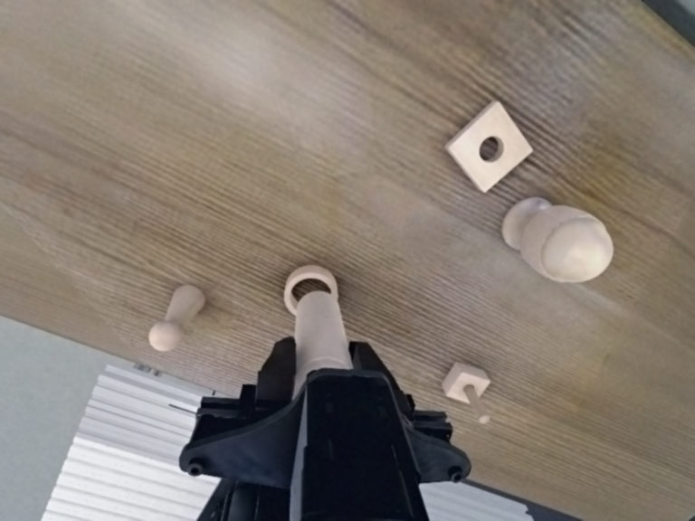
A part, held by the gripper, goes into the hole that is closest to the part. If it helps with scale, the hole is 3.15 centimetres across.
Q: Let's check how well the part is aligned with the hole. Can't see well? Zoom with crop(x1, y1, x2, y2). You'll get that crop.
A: crop(180, 170, 420, 410)
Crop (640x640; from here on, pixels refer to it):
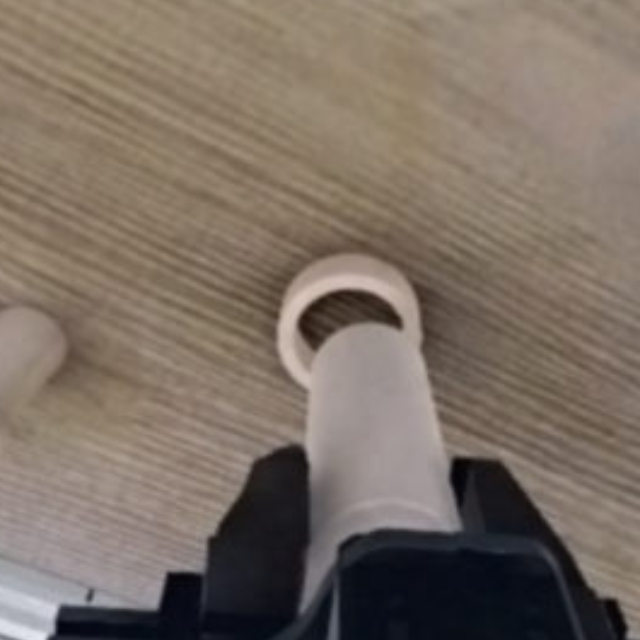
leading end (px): [368, 376]
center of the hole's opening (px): [350, 340]
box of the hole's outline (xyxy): [293, 289, 405, 388]
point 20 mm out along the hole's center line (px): [349, 376]
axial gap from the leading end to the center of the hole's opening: 30 mm
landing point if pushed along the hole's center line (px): [367, 322]
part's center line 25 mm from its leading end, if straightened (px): [369, 431]
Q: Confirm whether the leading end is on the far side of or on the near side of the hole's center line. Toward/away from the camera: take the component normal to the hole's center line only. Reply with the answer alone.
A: near side
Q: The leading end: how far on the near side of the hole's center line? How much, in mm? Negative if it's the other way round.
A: 6
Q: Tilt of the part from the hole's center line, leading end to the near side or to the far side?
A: far side
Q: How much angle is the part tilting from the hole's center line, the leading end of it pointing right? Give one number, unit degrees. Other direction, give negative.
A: -1
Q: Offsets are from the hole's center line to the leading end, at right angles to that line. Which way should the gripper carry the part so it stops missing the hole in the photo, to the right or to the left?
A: It should carry it to the left.
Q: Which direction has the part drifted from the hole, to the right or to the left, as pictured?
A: It has drifted to the right.
